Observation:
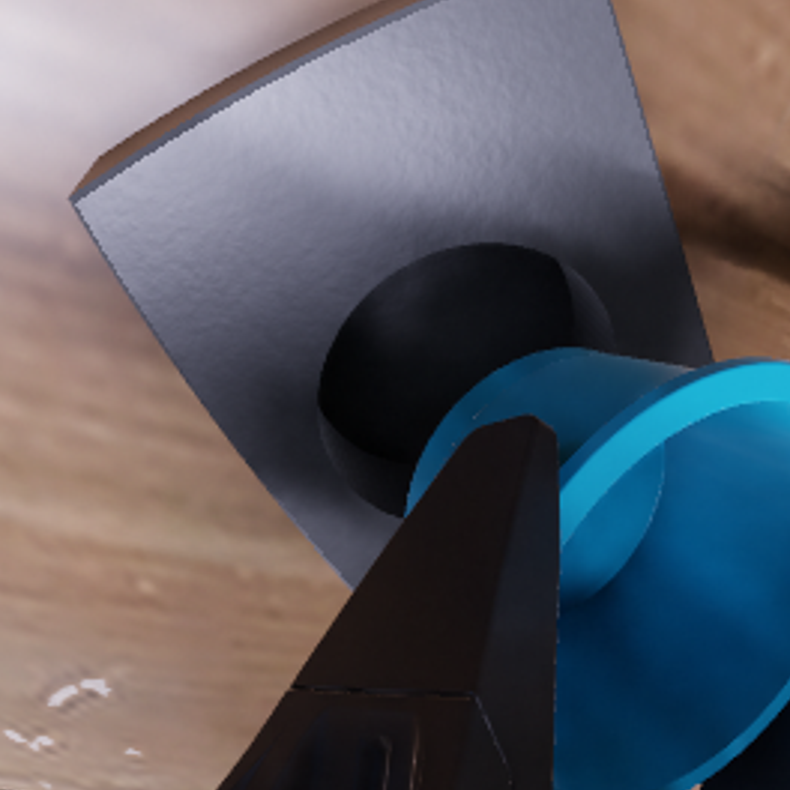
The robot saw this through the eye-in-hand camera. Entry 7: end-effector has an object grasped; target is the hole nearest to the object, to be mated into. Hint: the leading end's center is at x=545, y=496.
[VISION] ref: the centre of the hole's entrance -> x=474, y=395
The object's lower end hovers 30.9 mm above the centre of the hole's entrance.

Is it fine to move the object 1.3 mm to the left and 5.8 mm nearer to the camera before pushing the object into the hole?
No. Tilt the object's tail end 13 deg to the left, pivoting on its leading end. Then make that move, and push it straight in.
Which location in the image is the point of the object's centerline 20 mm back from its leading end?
x=614, y=548
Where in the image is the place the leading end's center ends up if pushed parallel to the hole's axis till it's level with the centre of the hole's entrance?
x=492, y=412
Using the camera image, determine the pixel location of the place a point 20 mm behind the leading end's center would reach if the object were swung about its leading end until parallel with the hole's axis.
x=592, y=567
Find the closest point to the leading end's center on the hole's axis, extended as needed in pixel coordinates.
x=526, y=479
